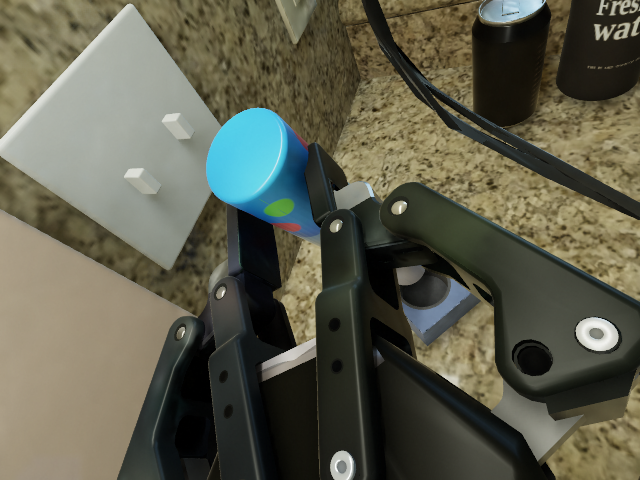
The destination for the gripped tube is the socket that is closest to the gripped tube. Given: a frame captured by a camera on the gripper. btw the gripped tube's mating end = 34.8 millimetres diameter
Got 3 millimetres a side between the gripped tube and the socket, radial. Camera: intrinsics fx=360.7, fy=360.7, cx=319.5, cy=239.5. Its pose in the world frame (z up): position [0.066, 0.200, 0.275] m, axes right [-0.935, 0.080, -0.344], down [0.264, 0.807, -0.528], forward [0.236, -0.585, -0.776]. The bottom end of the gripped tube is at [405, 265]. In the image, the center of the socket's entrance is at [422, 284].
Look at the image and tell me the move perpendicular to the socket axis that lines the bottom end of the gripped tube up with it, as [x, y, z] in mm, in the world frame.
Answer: [-9.1, 16.1, 0.0]
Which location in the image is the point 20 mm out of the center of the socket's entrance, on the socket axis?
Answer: [419, 273]
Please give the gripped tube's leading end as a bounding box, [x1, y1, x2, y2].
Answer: [386, 245, 426, 285]
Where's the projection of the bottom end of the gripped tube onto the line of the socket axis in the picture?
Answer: [420, 279]
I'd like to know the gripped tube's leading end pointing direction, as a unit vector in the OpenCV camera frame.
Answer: [0.46, 0.22, 0.86]
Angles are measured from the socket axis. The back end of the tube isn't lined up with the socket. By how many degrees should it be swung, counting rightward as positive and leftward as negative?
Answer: +10.6°
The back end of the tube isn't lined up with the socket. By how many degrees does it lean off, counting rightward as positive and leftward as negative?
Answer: -10.6°
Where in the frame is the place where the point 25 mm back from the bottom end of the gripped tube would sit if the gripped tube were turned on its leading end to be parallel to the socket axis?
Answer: [400, 250]
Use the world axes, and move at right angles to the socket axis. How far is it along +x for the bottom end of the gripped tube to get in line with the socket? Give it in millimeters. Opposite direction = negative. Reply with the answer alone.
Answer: -9.1
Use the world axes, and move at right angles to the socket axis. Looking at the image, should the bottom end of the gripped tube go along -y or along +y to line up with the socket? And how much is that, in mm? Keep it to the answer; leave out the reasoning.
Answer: 16.1 mm +y
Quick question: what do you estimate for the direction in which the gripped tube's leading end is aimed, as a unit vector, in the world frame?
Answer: [-0.17, -0.29, -0.94]
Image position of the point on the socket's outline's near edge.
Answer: [429, 306]
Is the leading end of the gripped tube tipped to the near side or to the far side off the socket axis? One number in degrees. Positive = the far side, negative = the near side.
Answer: 16.6
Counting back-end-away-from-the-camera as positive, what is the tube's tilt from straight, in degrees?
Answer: -16.6 degrees
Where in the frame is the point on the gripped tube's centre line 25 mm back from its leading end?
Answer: [397, 260]
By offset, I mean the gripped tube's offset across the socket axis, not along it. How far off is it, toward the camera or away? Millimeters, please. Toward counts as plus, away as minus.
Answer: -16.4 mm
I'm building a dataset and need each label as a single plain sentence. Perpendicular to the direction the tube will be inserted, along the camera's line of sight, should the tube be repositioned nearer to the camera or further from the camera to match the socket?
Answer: It should be repositioned nearer to the camera.
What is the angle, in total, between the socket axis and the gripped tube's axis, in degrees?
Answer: 19.6
